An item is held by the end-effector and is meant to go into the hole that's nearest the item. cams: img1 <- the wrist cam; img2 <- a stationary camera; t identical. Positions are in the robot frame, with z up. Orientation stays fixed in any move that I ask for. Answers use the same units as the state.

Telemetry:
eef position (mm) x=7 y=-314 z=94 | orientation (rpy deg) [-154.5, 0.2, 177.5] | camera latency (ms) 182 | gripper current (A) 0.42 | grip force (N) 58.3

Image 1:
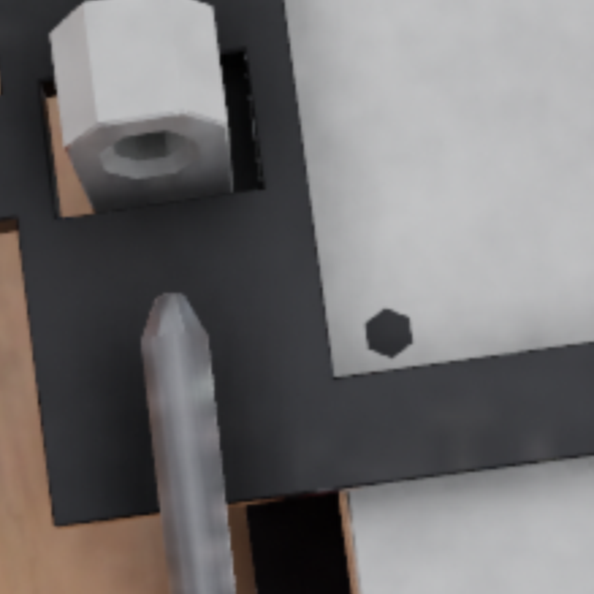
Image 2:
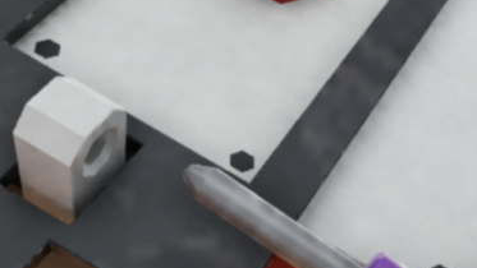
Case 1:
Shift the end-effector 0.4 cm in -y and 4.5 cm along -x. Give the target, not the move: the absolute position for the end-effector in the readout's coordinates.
x=-38 y=-318 z=94
